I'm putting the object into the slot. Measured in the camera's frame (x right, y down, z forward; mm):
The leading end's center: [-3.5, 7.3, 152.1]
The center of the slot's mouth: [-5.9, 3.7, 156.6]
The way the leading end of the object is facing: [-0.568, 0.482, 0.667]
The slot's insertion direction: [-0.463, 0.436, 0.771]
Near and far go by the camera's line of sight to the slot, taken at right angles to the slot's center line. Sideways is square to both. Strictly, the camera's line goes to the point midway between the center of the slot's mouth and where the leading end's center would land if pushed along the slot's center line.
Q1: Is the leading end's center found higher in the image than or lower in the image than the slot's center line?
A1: Lower
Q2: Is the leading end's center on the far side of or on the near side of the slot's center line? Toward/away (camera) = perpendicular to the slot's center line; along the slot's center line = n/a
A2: Near side
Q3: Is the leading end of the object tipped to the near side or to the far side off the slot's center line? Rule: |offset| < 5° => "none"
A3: Near side
